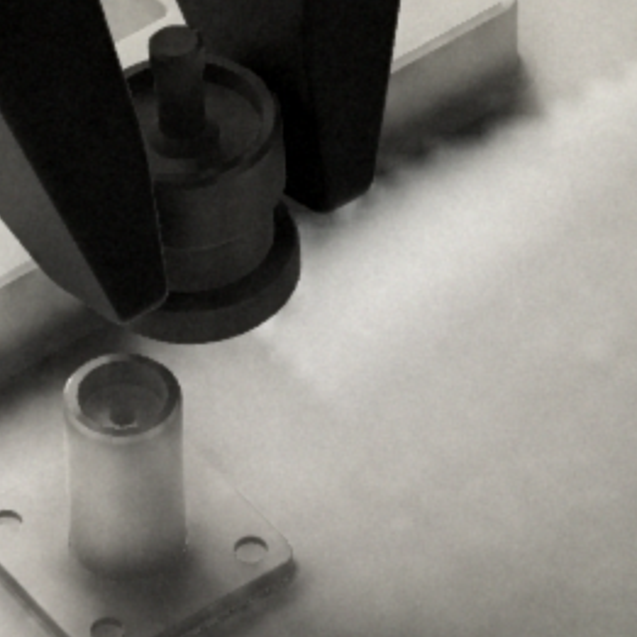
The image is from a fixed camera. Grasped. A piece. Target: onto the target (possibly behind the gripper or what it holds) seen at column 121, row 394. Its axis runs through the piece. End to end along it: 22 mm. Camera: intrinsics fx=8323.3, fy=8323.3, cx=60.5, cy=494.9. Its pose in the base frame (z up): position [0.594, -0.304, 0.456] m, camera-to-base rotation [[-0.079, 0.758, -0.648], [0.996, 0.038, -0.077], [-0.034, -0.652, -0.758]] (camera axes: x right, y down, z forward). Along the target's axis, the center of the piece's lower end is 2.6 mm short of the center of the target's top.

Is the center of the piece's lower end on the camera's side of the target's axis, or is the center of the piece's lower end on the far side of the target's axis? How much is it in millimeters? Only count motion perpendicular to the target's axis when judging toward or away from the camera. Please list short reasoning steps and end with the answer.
Leading end at [195, 273], target at [121, 394]
Gap along the axis ≈ 2.6 mm
Pushed straight on, it lands at [196, 298]
Its miss has a component of 93.3 px away from the camera
Scale that way ≈ 10.72 px/mm
Offset = 93.3 / 10.72 = 8.7 mm
So: Far side, 8.7 mm
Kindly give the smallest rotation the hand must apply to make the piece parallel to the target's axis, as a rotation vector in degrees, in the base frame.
[-3, 3, 0]
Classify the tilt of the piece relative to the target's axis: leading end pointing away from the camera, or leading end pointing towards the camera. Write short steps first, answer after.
If it were straight, the piece would be seen about 42° from end-on
It's seen about 46° from end-on
Its back end leans 46 - 42 = 4° away from the camera, so its leading end points towards the camera
So: Towards
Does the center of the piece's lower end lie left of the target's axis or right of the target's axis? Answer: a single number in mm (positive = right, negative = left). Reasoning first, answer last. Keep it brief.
Leading end at [195, 273], target at [121, 394]
Gap along the axis ≈ 2.6 mm
Pushed straight on, it lands at [196, 298]
Its miss has a component of 78.1 px right
Scale that way ≈ 14.37 px/mm
Offset = 78.1 / 14.37 = 5.4 mm
So: 5.4
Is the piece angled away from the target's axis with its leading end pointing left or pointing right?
Right
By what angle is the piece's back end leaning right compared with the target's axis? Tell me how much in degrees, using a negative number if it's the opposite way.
-2
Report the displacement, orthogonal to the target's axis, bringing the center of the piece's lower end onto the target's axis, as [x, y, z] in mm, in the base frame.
[9.2, -4.5, 0.0]
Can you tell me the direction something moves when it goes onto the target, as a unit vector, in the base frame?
[0.00, 0.00, -1.00]
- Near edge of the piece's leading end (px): [198, 348]
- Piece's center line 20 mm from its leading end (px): [177, 64]
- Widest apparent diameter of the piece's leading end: 212 px
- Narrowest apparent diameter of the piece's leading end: 148 px
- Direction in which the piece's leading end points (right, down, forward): [0.07, 0.69, 0.72]
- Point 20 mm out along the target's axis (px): [113, 198]
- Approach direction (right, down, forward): [0.03, 0.65, 0.76]
